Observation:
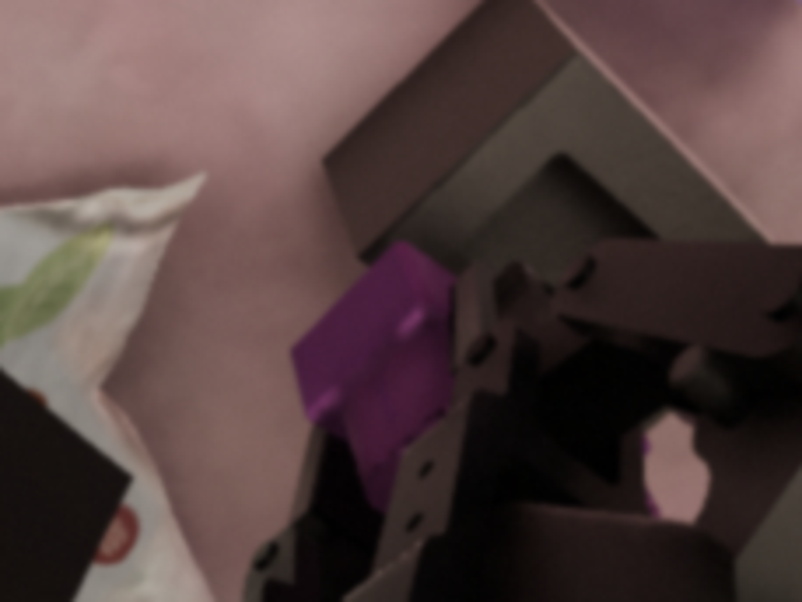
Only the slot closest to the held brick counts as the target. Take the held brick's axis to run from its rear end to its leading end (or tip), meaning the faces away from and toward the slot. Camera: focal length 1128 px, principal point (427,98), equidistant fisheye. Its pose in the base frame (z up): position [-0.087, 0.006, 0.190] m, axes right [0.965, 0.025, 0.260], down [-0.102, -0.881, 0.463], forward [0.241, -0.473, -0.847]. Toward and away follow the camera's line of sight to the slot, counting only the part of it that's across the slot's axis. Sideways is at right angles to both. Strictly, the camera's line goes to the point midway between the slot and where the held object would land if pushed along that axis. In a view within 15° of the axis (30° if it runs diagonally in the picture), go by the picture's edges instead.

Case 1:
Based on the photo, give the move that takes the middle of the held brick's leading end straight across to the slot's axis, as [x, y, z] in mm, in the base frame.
[28.9, 9.8, 0.0]

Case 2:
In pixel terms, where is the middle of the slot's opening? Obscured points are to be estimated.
(600,290)

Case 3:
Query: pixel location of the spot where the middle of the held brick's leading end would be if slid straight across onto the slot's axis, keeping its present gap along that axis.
(612,310)

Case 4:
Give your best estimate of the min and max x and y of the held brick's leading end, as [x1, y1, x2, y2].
[285, 236, 621, 485]

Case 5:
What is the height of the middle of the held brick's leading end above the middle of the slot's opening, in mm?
6 mm

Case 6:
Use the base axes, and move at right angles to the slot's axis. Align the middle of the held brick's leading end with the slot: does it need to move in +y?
yes

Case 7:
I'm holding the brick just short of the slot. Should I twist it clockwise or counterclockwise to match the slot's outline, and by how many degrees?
Clockwise, 2 degrees.

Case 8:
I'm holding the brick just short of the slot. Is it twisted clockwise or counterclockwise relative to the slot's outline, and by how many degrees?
Counterclockwise, 2 degrees.

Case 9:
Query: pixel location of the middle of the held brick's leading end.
(464,374)

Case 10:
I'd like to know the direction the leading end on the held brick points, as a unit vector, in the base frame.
[0.02, -0.06, -1.00]

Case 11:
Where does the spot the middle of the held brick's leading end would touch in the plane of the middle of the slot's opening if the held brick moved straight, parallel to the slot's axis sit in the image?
(454,353)

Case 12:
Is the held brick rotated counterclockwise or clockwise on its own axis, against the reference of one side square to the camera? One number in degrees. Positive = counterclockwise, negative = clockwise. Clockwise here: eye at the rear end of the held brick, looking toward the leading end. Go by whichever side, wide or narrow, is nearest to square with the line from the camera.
27

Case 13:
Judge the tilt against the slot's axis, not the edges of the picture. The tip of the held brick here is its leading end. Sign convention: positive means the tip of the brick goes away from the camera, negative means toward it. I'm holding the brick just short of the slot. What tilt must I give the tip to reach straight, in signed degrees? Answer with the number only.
-3

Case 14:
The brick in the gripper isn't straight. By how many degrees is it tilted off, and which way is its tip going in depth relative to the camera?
3°, tip away from the camera

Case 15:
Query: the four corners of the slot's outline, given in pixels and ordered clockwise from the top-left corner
(435,266), (560,148), (738,309), (630,405)

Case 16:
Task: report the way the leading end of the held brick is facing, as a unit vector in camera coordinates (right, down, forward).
[-0.24, -0.41, 0.88]
